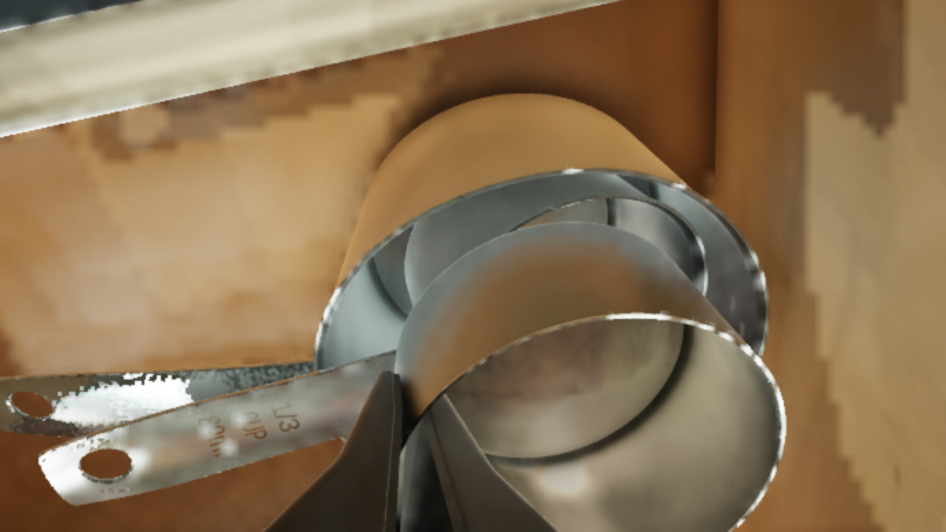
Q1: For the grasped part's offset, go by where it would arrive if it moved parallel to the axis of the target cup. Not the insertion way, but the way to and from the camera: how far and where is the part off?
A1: 7.6 mm too close to the camera
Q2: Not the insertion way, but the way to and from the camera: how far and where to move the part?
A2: 7.6 mm farther from the camera
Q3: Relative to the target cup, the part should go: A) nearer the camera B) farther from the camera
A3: B
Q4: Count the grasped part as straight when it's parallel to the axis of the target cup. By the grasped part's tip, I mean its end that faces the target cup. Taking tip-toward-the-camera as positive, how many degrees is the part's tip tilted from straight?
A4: -4 degrees
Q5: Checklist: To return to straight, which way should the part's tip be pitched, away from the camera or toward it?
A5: The tip should be pitched 4° toward the camera.
